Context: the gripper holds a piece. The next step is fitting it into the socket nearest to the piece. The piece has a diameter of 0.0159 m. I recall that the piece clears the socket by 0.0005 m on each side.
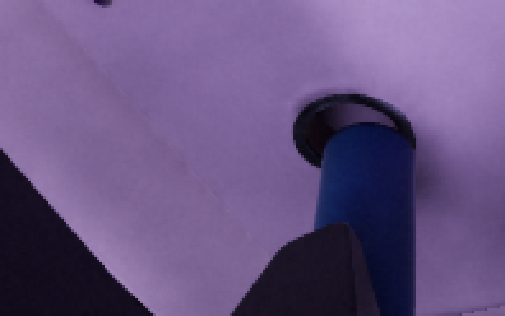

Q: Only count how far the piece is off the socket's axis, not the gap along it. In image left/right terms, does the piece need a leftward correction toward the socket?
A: Yes
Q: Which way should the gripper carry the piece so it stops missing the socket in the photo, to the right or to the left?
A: It should carry it to the left.
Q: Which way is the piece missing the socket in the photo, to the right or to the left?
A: It's missing it to the right.
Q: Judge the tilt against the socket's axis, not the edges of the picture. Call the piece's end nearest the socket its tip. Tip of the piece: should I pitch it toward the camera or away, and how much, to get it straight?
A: Toward, 7°
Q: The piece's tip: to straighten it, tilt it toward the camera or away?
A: Toward, by 7°.
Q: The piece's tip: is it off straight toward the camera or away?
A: Away, by 7°.
